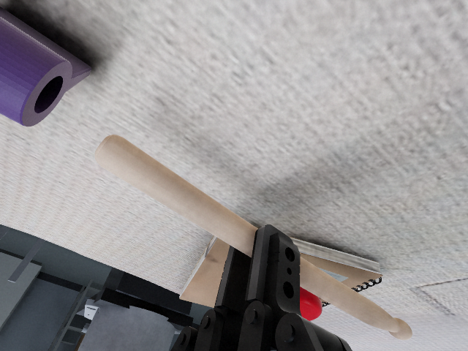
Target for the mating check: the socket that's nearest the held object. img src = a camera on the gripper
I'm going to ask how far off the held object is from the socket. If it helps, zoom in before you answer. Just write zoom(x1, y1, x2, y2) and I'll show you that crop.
zoom(10, 0, 270, 260)
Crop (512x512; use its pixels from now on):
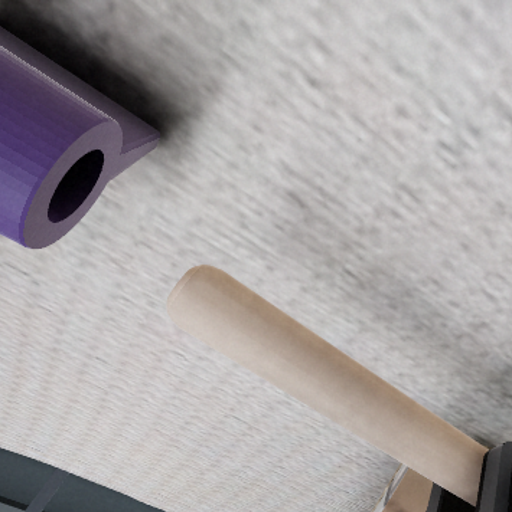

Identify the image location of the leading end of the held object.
(179, 284)

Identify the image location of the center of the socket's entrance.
(77, 186)

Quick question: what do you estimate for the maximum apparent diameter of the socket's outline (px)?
87 px

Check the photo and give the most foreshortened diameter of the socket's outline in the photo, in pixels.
31 px

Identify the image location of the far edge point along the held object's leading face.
(182, 285)

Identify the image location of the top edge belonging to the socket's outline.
(102, 151)

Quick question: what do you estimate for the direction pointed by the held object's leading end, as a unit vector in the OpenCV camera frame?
[-0.76, -0.55, -0.35]

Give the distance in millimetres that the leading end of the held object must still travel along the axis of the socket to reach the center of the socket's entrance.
23.8 mm

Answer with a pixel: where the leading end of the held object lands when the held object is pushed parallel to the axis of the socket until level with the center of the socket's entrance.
(56, 216)

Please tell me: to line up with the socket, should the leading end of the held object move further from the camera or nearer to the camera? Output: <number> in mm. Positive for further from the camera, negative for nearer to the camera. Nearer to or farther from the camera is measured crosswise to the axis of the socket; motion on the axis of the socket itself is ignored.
-0.3

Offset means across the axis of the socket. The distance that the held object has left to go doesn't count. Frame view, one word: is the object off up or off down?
down

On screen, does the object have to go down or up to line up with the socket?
Up

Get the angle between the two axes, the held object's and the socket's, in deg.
3°

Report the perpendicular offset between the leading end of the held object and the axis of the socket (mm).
6.8 mm
